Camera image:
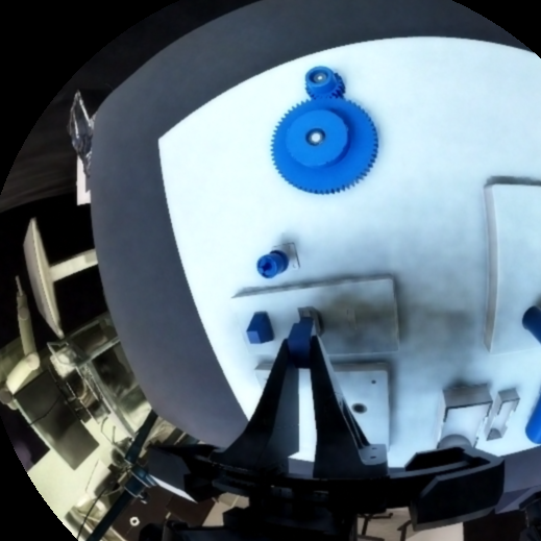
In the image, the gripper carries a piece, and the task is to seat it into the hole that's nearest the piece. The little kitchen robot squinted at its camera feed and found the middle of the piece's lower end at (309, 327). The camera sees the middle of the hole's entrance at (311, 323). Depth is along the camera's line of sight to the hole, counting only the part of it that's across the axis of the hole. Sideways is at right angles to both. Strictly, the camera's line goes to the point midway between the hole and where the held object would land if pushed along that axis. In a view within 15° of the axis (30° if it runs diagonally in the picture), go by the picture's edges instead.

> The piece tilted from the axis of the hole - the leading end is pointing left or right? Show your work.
Leading end at (309, 327)
20 mm back along its center line: (303, 347)
If it were straight, that would be at (298, 343)
The difference has a component of 6.1 px right
At about 1.76 px/mm, that's 6.1 / 1.76 = 3.5 mm
Its back end leans asin(3.5 / 20) = 10° that way, so its leading end points left
Final answer: left
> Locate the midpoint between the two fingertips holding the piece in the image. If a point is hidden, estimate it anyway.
(301, 339)
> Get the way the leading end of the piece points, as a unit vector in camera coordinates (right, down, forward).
[0.14, -0.48, 0.86]
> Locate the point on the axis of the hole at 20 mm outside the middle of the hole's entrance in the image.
(301, 338)
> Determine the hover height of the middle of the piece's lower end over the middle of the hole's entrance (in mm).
6.7
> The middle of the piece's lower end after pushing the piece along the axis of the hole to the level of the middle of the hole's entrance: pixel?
(312, 322)
